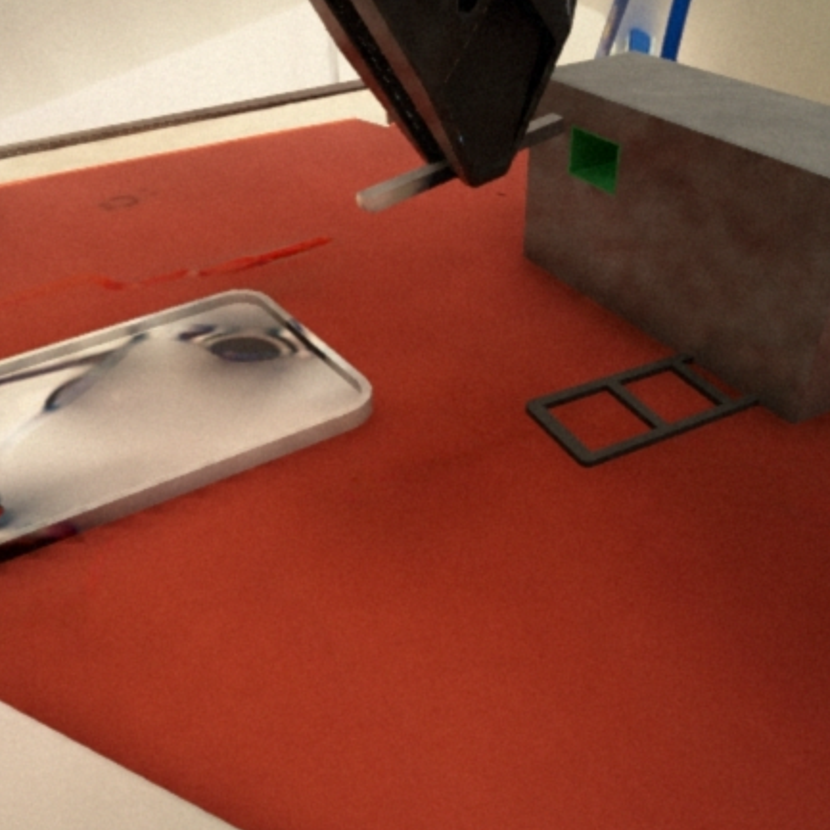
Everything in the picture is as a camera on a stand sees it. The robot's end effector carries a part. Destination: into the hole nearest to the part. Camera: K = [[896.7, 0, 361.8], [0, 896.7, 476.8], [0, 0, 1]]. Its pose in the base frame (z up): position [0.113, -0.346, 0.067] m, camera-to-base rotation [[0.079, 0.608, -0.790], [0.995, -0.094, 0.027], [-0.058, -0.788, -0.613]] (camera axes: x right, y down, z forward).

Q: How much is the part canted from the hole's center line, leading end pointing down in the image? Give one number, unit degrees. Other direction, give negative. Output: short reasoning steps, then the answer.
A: Leading end at [563, 120]
30 mm back along its center line: [369, 200]
If it were straight, that would be at [365, 163]
The difference has a component of 36.1 px down in the image
At about 8.19 px/mm, that's 36.1 / 8.19 = 4.4 mm
Its back end leans asin(4.4 / 30) = 8° that way, so its leading end points up in the image
Answer: -8

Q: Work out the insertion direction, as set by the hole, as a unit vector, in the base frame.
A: [-0.36, 0.93, 0.00]

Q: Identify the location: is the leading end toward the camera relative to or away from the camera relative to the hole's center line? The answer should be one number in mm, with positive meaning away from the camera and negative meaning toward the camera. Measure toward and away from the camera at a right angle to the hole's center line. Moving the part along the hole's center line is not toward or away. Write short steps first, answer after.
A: Leading end at [563, 120], hole at [593, 159]
Gap along the axis ≈ 2.5 mm
Pushed straight in, it lands at [578, 117]
Its miss has a component of 9.2 px away from the camera
Scale that way ≈ 4.52 px/mm
Offset = 9.2 / 4.52 = 2.0 mm
Answer: 2.0

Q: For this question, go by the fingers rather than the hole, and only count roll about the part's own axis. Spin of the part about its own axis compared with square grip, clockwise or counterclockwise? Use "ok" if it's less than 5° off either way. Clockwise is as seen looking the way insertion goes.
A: counterclockwise

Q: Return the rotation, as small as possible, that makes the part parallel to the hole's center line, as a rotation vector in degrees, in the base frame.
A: [-9, -3, 1]

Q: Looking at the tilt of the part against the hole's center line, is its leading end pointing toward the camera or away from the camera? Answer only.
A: toward

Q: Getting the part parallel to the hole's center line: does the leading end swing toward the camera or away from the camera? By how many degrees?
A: away, 4°

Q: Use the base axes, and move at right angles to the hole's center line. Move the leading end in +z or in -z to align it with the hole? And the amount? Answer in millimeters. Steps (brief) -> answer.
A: Move down in the image ≈ 5.9 mm, along [0.35, 0.13, -0.93]
Move away from the camera ≈ -2.0 mm, along [-0.87, -0.33, -0.37]
z: 5.9 × -0.93 + -2.0 × -0.37 = -4.7 mm
Answer: -z, 4.7 mm

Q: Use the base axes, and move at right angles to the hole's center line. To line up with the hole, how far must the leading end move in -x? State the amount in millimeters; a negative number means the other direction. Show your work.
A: Move down in the image ≈ 5.9 mm, along [0.35, 0.13, -0.93]
Move away from the camera ≈ -2.0 mm, along [-0.87, -0.33, -0.37]
x: 5.9 × 0.35 + -2.0 × -0.87 = 3.8 mm
Answer: -3.8

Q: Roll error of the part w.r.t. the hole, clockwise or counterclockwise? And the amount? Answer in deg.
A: counterclockwise, 13°

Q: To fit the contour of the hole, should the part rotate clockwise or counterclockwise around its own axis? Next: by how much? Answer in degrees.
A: clockwise, 13°
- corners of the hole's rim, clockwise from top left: [573, 127], [618, 145], [613, 192], [569, 172]
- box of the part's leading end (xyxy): [552, 113, 573, 127]
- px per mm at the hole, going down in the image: 7.6
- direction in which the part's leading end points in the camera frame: [0.88, -0.42, 0.20]
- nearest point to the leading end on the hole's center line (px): [578, 163]
